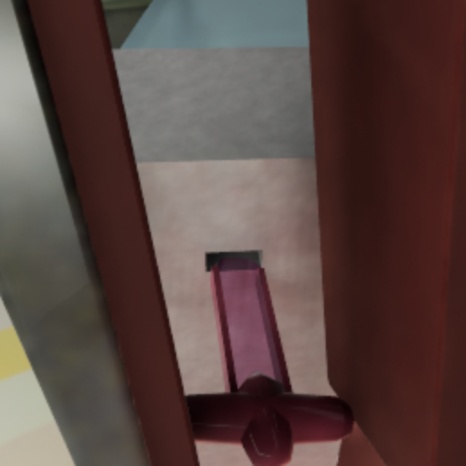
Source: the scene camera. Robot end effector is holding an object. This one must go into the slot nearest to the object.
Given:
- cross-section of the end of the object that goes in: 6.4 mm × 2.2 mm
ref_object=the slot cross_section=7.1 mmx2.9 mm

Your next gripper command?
Twist the object 7° counterclockwise, as seen from its rear end. Then slide it straight in.
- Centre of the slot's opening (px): (234, 261)
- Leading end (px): (235, 264)
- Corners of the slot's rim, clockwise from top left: (205, 252), (262, 250), (261, 269), (205, 272)
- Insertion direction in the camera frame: [-0.12, -0.75, 0.66]
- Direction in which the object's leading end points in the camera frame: [-0.13, -0.74, 0.66]
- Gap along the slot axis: 0.8 mm
